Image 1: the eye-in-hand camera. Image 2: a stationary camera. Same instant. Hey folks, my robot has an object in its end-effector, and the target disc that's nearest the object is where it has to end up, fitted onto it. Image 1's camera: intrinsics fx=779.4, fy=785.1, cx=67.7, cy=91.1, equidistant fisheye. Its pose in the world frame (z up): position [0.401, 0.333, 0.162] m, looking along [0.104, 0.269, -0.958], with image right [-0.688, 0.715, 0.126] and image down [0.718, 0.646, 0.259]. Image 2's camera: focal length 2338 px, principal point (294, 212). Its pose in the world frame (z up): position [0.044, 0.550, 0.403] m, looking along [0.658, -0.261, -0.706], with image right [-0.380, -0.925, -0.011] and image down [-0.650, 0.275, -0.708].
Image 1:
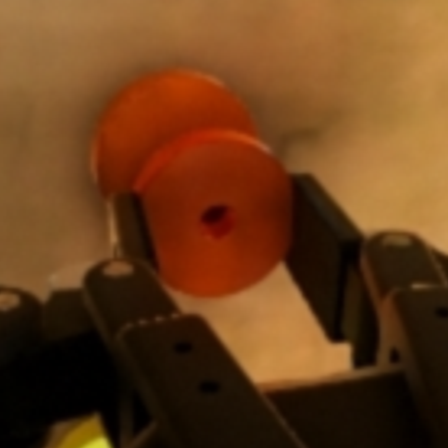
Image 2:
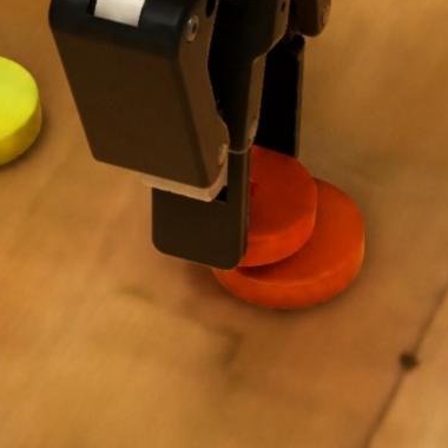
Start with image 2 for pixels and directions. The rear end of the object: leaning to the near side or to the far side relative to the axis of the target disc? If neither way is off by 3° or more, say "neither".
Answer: Far side
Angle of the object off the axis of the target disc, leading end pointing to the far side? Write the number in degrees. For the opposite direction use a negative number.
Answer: -4
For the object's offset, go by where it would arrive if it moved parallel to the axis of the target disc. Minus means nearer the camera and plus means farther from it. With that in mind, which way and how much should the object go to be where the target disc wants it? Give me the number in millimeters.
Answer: +1 mm
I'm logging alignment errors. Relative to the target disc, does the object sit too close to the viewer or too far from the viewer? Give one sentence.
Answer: It sits too close to the viewer.
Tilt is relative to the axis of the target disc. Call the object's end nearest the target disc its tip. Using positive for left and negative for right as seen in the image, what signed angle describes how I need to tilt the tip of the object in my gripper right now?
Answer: -6°
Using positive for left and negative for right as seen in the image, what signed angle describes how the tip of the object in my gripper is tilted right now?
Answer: 6°
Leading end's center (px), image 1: (210, 207)
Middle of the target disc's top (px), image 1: (180, 160)
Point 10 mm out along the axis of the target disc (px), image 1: (192, 177)
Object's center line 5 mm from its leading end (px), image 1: (214, 215)
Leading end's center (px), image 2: (238, 216)
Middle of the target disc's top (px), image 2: (285, 226)
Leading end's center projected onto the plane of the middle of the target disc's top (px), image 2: (239, 231)
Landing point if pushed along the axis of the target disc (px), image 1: (203, 198)
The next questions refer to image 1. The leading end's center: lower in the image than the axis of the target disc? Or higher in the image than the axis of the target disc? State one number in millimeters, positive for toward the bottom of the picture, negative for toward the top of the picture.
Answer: 10
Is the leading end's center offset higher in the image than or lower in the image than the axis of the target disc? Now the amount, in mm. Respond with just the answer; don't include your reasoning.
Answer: 10 mm lower
